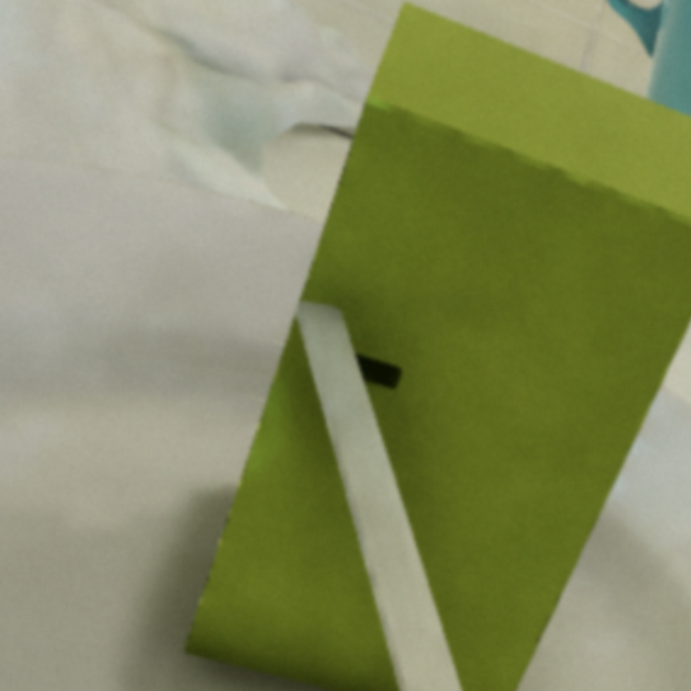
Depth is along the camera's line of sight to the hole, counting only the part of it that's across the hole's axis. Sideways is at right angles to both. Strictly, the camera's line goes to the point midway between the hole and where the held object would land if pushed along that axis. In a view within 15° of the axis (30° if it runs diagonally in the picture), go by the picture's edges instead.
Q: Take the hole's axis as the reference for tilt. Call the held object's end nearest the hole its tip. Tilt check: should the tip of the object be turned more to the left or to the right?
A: right
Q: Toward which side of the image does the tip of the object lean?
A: Left
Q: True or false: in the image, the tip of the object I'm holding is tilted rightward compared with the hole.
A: False
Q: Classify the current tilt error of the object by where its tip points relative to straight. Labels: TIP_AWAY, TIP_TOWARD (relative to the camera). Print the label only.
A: TIP_TOWARD
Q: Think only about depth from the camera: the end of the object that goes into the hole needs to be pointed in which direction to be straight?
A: Away from the camera
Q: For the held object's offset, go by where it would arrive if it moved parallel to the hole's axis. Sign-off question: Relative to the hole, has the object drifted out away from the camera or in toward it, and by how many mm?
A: In toward the camera, 6 mm
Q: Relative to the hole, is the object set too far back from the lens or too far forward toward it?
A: Too far forward toward the lens, 6 mm.
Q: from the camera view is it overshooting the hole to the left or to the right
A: to the left
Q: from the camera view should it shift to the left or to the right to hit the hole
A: to the right
